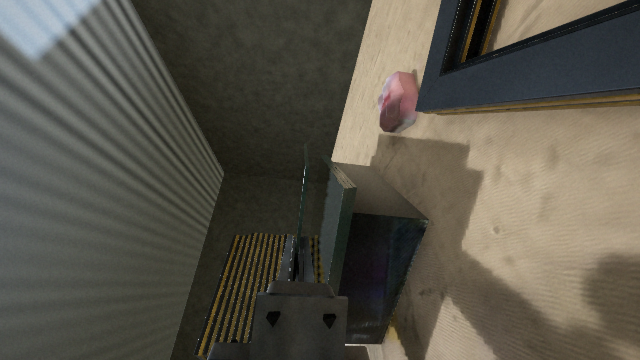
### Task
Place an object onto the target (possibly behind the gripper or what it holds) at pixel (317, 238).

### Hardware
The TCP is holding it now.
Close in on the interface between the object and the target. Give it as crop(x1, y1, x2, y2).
crop(190, 30, 520, 360)
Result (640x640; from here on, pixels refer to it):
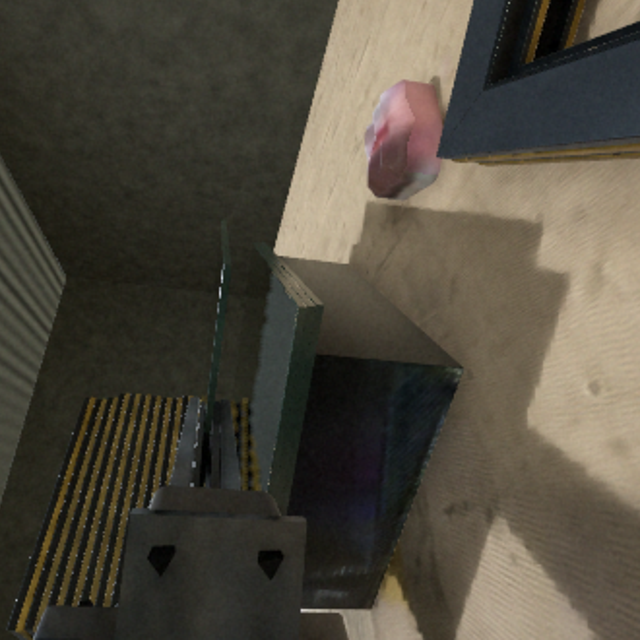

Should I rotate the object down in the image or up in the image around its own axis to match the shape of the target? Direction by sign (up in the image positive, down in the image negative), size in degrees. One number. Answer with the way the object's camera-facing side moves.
1

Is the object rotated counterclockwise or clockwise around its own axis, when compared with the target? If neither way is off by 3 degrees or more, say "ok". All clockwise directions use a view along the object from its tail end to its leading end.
ok

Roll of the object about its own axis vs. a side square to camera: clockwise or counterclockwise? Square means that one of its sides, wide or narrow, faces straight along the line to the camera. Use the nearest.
clockwise
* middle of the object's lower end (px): (211,371)
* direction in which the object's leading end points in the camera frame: [0.99, 0.11, 0.11]
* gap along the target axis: 21 mm
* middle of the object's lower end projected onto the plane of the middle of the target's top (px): (246,373)
